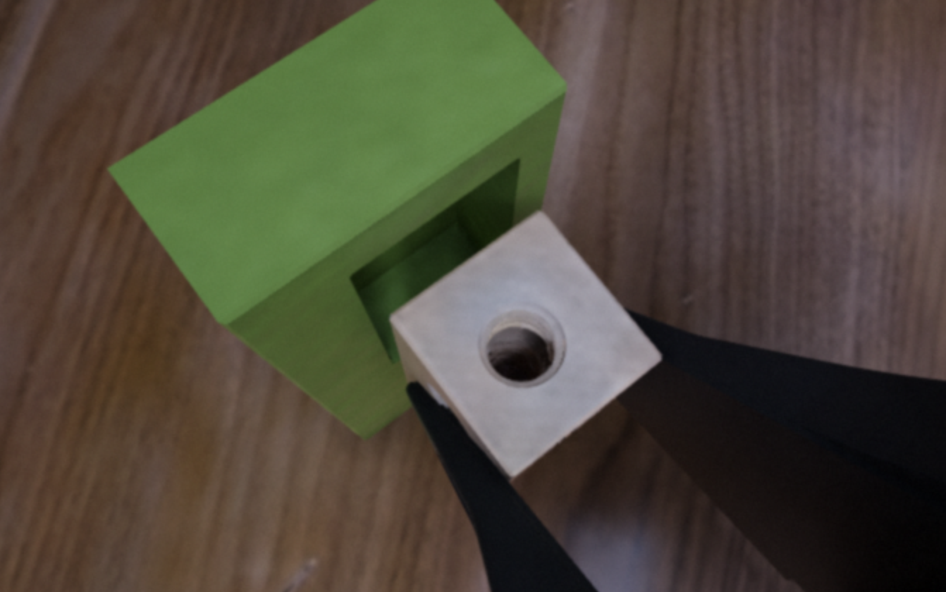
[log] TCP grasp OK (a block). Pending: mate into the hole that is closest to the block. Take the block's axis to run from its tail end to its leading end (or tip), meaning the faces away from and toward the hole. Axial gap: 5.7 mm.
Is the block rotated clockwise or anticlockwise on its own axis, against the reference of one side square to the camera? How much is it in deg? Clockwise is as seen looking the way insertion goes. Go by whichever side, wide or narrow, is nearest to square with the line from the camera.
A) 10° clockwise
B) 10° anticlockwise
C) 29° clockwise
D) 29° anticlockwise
A

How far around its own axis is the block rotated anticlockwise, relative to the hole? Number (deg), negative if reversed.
-2

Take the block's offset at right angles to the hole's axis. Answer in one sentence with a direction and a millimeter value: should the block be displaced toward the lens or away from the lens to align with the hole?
It should be displaced 5.4 mm toward the lens.

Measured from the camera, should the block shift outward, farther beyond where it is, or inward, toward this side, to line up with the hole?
Inward
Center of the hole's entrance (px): (444, 280)
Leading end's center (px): (462, 313)
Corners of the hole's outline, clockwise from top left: (348, 276), (520, 156), (505, 282), (392, 365)
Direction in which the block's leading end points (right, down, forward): [-0.62, -0.77, 0.15]
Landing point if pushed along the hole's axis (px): (444, 290)
